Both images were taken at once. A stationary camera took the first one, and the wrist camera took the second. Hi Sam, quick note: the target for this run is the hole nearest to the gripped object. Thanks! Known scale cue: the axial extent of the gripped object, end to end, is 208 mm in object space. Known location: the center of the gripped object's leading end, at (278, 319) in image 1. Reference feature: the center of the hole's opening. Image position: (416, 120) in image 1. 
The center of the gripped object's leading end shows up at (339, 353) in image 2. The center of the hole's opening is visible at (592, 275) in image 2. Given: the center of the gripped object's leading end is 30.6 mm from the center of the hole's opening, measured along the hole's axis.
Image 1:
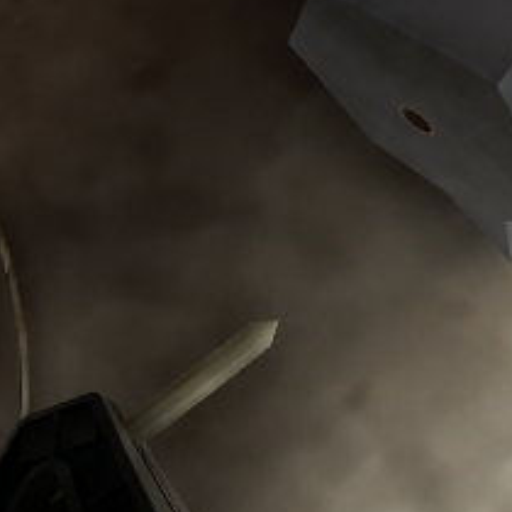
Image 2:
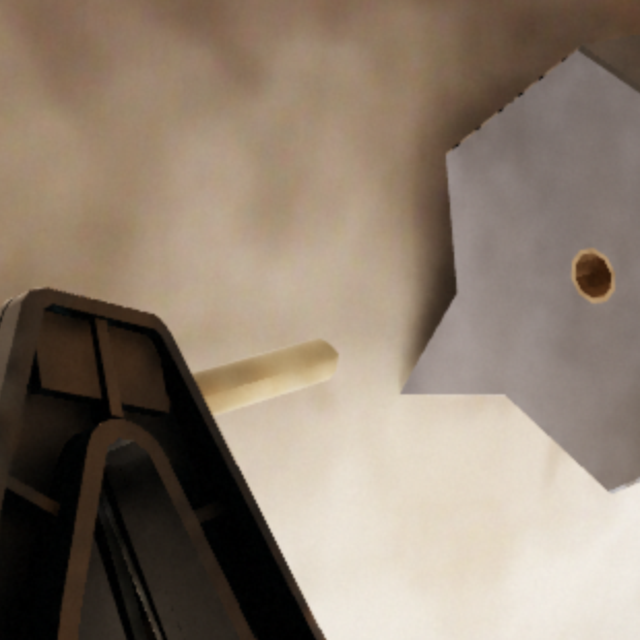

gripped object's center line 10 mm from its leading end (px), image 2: (270, 373)
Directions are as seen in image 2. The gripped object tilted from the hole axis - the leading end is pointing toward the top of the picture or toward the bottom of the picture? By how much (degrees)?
0°
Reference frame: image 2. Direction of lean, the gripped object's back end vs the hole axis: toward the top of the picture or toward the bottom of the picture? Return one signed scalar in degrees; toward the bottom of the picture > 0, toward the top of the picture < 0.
0
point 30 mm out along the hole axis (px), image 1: (265, 303)
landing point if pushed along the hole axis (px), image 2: (564, 285)
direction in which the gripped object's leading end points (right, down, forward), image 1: [0.79, -0.60, 0.12]
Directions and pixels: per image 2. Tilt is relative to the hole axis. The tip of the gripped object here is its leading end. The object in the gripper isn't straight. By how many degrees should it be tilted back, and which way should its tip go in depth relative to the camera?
15°, tip toward the camera
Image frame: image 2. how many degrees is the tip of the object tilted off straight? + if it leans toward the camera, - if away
-15°
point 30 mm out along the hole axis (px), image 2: (370, 343)
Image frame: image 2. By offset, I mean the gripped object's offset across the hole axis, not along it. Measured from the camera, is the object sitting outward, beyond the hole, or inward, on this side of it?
Outward
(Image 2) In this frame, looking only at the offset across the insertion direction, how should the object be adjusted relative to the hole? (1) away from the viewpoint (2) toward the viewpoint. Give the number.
2
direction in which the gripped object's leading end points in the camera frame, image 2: [0.65, -0.09, 0.75]
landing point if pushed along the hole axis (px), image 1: (427, 139)
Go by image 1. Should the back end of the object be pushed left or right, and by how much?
Right, 9°
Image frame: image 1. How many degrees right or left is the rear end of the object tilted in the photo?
9° left.
